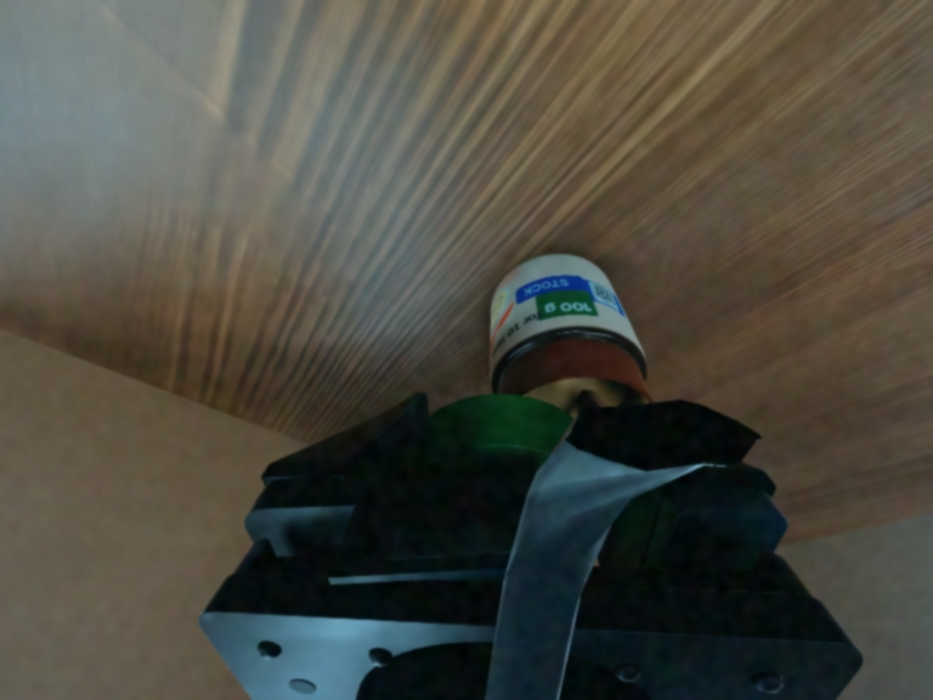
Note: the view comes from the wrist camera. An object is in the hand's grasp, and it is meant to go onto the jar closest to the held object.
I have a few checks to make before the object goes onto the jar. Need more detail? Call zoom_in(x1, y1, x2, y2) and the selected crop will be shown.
zoom_in(270, 210, 750, 690)
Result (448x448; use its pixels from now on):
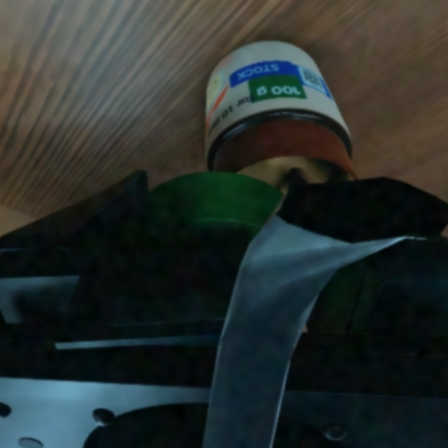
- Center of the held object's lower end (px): (215, 228)
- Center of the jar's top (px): (284, 200)
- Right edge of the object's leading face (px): (298, 223)
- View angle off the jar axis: 56°
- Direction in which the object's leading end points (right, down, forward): [0.07, -0.62, 0.78]
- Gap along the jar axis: 10.3 mm
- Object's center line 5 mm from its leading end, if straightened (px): (215, 239)
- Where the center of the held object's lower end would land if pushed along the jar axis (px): (214, 207)
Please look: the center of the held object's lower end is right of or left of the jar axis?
Left
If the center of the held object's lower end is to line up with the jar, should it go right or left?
Right
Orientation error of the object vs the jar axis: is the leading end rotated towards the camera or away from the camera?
Away
